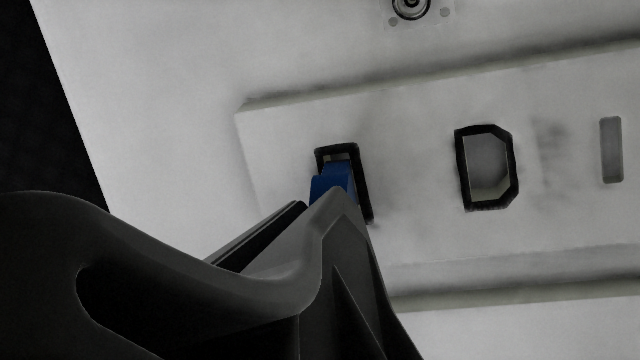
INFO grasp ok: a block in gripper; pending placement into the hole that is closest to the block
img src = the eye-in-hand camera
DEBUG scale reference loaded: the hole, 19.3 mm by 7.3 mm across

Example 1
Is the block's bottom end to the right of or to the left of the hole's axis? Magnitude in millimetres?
Right, 0.4 mm

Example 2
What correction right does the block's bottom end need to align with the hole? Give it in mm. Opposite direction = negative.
-0.4

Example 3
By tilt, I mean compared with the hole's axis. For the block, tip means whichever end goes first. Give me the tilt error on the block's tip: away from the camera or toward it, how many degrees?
Toward the camera, 3°

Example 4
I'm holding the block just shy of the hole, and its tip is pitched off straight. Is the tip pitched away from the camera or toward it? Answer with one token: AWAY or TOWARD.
TOWARD

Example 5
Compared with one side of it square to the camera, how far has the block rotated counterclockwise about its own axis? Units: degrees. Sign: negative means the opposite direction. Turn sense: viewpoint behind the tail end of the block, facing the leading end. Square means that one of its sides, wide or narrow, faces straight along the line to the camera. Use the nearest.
+23

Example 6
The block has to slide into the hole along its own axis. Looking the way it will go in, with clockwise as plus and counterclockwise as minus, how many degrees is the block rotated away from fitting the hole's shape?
+3°

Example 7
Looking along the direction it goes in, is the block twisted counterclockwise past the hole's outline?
No.
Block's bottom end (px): (343, 190)
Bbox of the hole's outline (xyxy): [321, 152, 363, 221]
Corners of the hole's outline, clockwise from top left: (321, 156), (348, 152), (363, 218), (336, 221)
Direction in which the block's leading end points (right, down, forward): [0.16, -0.47, 0.87]
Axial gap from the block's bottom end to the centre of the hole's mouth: 2.2 mm
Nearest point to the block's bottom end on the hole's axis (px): (341, 191)
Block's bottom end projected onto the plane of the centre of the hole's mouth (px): (344, 187)
